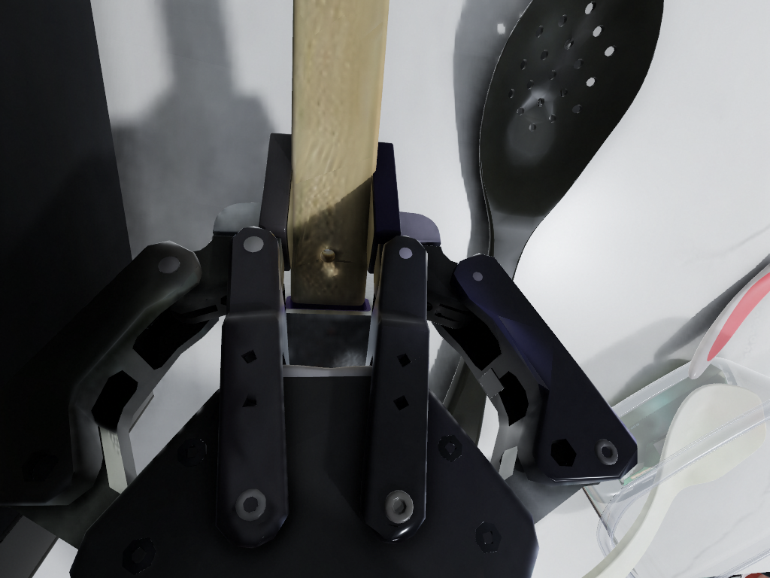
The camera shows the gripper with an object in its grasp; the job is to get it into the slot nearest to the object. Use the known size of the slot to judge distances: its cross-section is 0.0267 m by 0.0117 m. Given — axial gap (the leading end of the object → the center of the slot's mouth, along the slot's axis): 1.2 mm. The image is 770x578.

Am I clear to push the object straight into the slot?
No. Swing the object's rear end 8° further from the camera, pivoting on its leading end. Then push it straight in.
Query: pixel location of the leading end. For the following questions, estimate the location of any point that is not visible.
(328, 299)
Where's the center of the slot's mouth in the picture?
(328, 303)
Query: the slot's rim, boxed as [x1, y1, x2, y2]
[288, 296, 367, 310]
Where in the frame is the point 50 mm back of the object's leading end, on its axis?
(335, 152)
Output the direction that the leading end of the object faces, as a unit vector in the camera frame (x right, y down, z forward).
[-0.11, 0.89, 0.45]
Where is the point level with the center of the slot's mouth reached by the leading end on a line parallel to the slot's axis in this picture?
(327, 302)
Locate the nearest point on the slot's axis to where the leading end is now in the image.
(328, 300)
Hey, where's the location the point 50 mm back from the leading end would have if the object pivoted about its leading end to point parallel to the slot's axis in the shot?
(335, 150)
